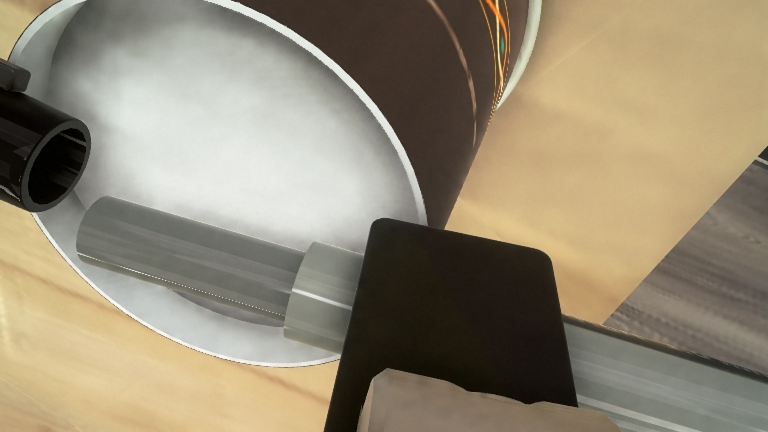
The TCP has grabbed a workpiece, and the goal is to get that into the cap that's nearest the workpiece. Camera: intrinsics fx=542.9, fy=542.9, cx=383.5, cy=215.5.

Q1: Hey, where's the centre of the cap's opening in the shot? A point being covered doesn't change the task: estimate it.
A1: [58, 166]
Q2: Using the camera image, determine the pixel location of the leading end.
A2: [100, 229]
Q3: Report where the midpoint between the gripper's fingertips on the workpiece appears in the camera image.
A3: [441, 303]
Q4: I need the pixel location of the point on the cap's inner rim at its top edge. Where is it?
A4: [80, 129]
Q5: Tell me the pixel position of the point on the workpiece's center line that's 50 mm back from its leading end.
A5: [484, 342]
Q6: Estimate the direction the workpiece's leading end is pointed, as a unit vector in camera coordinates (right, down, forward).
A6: [-0.96, -0.27, 0.06]
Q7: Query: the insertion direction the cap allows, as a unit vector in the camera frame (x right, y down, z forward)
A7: [-0.91, -0.41, -0.04]
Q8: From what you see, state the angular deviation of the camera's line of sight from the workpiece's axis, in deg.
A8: 61°
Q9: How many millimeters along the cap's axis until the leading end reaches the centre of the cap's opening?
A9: 7 mm
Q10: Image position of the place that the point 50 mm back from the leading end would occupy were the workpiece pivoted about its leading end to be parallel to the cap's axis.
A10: [458, 386]
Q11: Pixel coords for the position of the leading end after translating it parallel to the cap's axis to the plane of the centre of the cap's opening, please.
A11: [47, 206]
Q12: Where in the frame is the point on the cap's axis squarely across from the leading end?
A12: [112, 190]
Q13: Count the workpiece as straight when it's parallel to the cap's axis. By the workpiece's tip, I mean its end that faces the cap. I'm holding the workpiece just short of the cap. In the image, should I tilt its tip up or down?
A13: Up
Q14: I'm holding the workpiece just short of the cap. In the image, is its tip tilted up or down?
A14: Down
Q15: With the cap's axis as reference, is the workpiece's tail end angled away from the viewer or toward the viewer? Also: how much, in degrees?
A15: toward, 7°
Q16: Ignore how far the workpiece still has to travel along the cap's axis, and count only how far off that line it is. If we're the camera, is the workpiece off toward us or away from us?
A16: away from us
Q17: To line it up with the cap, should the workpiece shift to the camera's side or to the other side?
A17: the camera's side
